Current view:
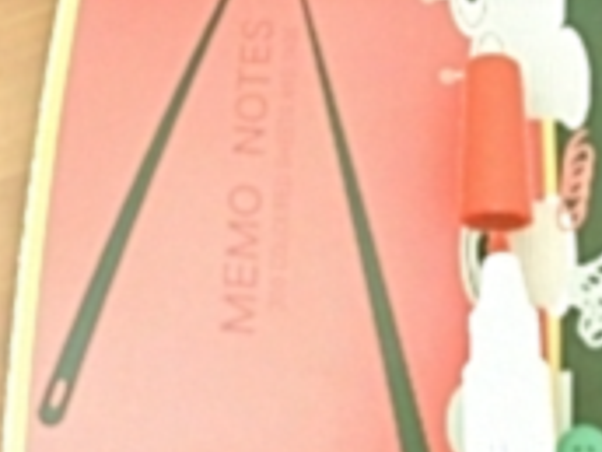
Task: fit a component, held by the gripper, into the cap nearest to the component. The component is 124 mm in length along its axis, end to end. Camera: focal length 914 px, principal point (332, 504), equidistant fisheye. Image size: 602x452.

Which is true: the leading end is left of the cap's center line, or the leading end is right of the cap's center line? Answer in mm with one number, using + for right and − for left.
+0.5
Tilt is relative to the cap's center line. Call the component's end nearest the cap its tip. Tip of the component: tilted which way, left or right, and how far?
2.6° to the left
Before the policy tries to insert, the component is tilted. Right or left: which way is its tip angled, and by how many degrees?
Left, 2.6 degrees
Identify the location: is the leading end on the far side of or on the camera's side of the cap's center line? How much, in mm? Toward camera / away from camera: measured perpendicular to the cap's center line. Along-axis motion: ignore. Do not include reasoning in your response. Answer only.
1.9 mm to the camera's side
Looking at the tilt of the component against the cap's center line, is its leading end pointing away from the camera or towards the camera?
Away
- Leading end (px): (498, 237)
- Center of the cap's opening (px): (496, 221)
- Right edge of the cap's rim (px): (527, 221)
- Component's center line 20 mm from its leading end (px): (504, 327)
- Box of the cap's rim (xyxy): [465, 211, 526, 231]
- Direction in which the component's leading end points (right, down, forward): [0.03, -0.96, 0.29]
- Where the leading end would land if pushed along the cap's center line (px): (498, 218)
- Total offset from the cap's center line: 2.0 mm
